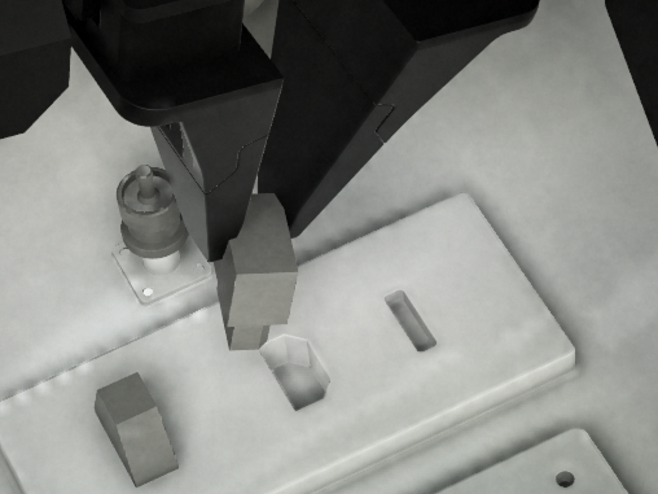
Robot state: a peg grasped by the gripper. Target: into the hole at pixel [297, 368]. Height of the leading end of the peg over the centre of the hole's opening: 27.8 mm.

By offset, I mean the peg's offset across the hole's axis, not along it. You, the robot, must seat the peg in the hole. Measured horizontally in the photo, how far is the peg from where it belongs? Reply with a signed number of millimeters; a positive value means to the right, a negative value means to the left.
-9.6 mm
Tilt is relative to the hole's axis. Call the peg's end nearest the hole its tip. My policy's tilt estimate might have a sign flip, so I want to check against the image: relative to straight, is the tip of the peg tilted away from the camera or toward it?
The tip is tilted toward the camera.
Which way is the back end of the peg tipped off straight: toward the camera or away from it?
The back end is tipped away from the camera.
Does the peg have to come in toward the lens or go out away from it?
out
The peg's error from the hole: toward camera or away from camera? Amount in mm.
Toward camera, 4.7 mm.
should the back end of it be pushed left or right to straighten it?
left
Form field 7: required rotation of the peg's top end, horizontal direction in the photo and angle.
Left, 13°
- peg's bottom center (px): (242, 318)
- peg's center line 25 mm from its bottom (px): (258, 236)
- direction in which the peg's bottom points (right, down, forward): [-0.13, 0.66, 0.74]
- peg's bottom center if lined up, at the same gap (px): (286, 292)
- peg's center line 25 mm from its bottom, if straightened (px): (230, 245)
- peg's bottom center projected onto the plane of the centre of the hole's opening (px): (255, 393)
